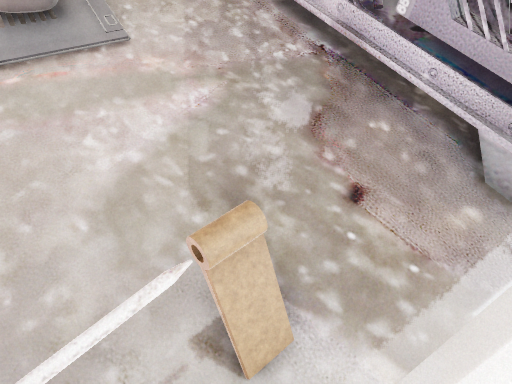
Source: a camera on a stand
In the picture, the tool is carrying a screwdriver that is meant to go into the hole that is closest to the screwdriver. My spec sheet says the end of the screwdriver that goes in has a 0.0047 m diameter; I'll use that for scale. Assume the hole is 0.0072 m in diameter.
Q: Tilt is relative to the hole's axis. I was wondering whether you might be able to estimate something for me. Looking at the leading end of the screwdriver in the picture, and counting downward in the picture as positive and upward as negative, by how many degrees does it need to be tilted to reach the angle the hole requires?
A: +4°

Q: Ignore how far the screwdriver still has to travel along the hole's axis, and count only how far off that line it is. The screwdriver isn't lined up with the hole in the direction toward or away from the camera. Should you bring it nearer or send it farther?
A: Farther

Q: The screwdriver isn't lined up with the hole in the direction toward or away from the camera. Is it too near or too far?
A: Too near
